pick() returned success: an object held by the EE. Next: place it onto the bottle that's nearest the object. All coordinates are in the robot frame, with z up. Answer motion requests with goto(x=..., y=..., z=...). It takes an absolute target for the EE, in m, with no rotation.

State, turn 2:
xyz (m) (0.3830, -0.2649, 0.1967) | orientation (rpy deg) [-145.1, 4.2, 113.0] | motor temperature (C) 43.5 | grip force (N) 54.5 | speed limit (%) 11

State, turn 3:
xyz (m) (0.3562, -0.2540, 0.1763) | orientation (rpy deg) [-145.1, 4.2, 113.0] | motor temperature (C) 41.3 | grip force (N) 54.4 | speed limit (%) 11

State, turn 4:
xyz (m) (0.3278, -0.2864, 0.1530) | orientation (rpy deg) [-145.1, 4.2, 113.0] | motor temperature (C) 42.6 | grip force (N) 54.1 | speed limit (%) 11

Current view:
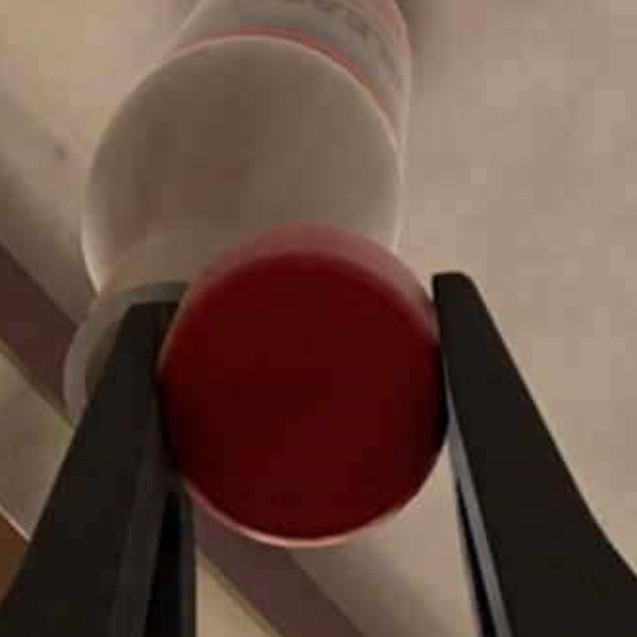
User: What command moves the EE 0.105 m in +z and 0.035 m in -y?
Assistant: goto(x=0.3278, y=-0.3214, z=0.2580)
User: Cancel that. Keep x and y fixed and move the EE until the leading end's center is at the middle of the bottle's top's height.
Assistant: goto(x=0.3278, y=-0.2864, z=0.1485)
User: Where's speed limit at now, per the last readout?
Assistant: 11%
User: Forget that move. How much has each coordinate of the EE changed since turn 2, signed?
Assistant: (-0.0552, -0.0215, -0.0437)
